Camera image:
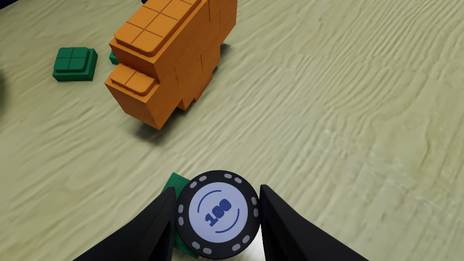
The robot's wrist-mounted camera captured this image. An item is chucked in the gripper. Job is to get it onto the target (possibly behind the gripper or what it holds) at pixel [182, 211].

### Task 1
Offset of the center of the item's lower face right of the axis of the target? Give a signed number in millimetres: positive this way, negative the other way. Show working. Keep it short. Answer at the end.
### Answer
Bottom at (218, 212), target at (182, 211)
Gap along the axis ≈ 4.5 mm
Pushed straight on, it lands at (218, 213)
Its miss has a component of 35.8 px right
Scale that way ≈ 2.07 px/mm
Offset = 35.8 / 2.07 = 17.3 mm
=> 17.3
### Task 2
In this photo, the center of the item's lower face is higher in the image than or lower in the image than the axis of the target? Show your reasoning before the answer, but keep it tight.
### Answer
Bottom at (218, 212), target at (182, 211)
Gap along the axis ≈ 4.5 mm
Pushed straight on, it lands at (218, 213)
Its miss has a component of 2.3 px down in the image
Scale that way ≈ 2.15 px/mm
Offset = 2.3 / 2.15 = 1.1 mm
=> lower
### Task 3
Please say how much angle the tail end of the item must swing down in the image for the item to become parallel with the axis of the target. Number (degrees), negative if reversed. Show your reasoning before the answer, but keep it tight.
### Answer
Bottom at (218, 212)
10 mm back along its center line: (218, 207)
If it were straight, that would be at (218, 208)
The difference has a component of 1.9 px up in the image
At about 2.38 px/mm, that's 1.9 / 2.38 = 0.8 mm
Its tail end leans asin(0.8 / 10) = 5° that way, so its bottom points down in the image
=> 5
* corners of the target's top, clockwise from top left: (172, 175), (219, 197), (193, 251), (143, 225)
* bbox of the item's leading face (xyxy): [175, 172, 260, 259]
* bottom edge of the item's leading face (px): (217, 259)
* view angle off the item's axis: 12°
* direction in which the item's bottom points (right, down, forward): [-0.04, 0.50, 0.86]
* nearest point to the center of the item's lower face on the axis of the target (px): (181, 209)
